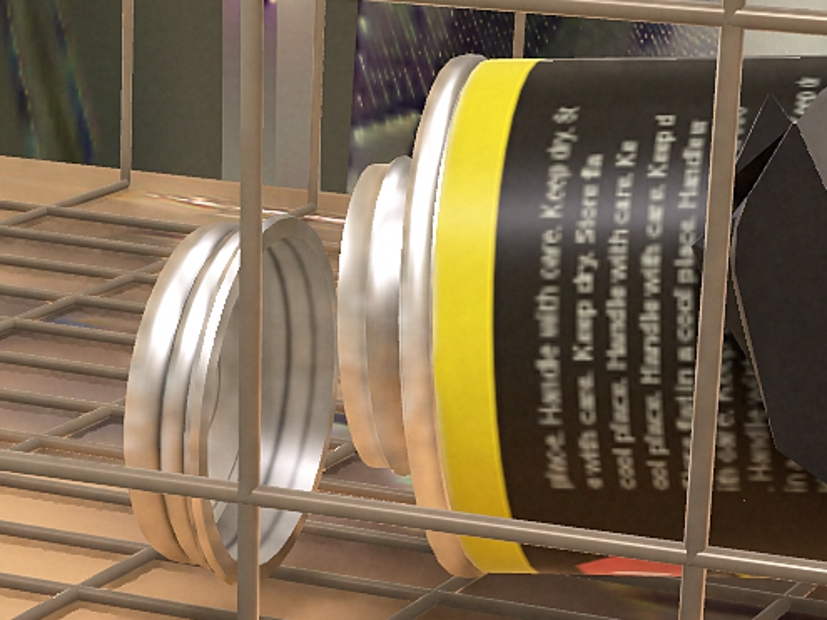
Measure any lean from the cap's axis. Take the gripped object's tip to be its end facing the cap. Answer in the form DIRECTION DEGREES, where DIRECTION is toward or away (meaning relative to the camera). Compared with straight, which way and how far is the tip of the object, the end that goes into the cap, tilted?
toward 5
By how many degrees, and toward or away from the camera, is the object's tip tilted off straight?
5 degrees, toward the camera.
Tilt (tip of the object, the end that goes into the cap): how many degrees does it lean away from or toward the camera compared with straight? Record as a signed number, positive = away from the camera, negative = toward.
-5°
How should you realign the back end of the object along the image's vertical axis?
Tilt it down
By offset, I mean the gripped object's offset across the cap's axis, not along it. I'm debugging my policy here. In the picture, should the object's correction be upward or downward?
Downward
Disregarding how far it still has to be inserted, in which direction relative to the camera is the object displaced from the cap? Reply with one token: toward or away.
away
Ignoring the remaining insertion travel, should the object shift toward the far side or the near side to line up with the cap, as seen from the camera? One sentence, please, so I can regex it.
It should shift toward the near side.
